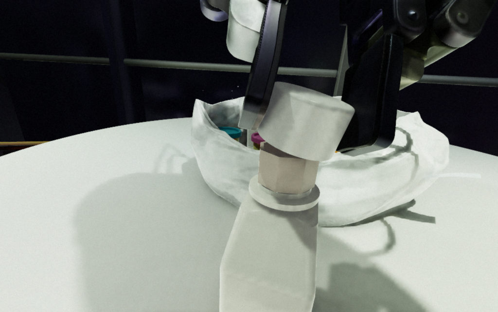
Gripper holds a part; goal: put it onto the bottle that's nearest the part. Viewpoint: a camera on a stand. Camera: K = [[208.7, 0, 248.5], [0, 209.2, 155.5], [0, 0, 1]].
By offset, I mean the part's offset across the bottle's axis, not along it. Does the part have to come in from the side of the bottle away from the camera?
No
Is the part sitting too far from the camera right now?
No
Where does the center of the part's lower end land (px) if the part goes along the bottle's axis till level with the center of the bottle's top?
[293, 149]
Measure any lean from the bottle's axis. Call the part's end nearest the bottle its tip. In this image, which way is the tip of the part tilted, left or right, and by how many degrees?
Left, 13 degrees
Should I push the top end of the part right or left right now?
Left
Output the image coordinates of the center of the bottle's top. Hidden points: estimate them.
[288, 147]
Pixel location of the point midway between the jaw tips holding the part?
[305, 139]
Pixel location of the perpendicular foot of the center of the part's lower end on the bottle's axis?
[290, 138]
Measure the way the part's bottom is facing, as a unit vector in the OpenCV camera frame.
[-0.26, 0.85, 0.45]
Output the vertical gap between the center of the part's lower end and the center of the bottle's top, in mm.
4
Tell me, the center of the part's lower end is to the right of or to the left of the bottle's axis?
Right
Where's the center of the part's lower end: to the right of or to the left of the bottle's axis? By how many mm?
2 mm right
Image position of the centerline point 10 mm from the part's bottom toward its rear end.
[304, 115]
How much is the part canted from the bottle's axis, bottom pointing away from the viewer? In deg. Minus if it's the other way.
5
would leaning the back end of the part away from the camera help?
yes
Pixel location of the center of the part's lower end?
[294, 139]
